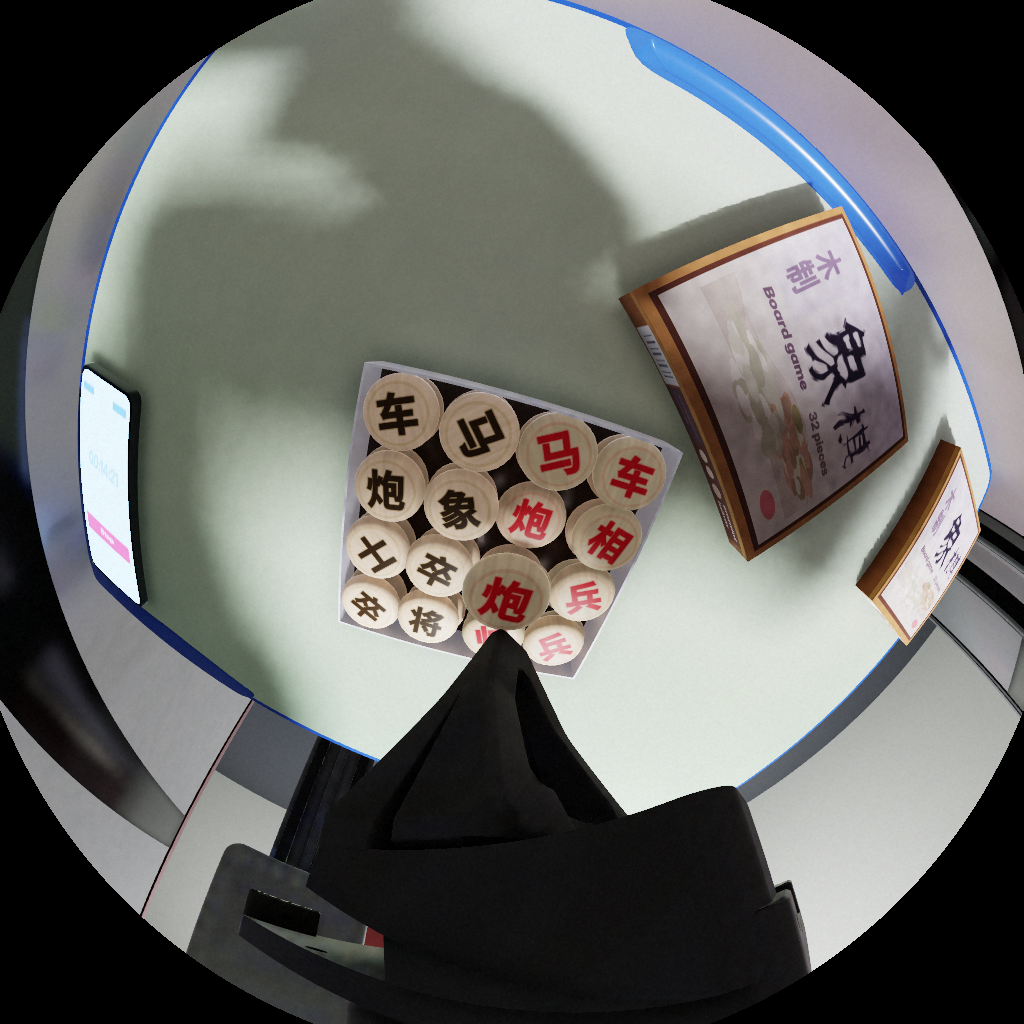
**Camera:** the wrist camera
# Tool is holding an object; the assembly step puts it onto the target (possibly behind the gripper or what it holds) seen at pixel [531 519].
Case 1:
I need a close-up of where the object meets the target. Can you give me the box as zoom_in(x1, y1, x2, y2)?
zoom_in(380, 460, 580, 660)
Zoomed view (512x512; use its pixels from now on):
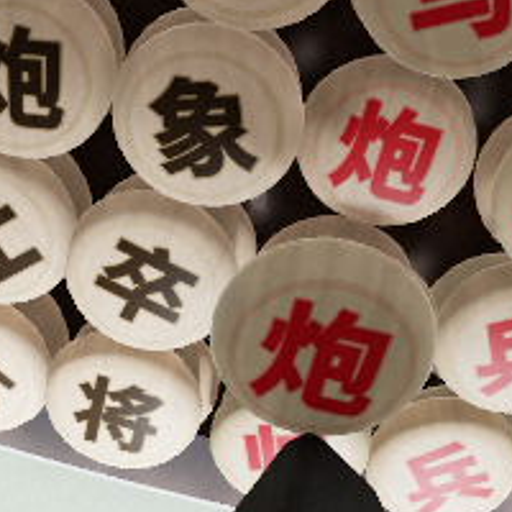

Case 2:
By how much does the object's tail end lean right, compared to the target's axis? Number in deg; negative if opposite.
0

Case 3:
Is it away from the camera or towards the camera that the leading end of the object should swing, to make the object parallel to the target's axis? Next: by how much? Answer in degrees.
0°

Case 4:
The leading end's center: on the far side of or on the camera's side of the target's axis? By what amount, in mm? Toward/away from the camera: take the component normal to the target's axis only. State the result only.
Far side, 9 mm

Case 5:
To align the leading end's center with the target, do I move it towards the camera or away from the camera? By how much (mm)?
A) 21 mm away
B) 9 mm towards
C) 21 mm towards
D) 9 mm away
B

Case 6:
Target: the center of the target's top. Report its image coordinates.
[387, 153]

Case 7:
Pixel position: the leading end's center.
[324, 321]

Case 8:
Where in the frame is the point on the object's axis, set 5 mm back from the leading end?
[323, 345]

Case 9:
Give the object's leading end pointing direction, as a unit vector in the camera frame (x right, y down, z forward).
[0.02, -0.39, 0.92]

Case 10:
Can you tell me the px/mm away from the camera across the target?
6.3

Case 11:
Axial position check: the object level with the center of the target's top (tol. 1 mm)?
No

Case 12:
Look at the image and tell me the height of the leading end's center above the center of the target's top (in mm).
30 mm

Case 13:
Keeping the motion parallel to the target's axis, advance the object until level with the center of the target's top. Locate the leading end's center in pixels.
[330, 209]
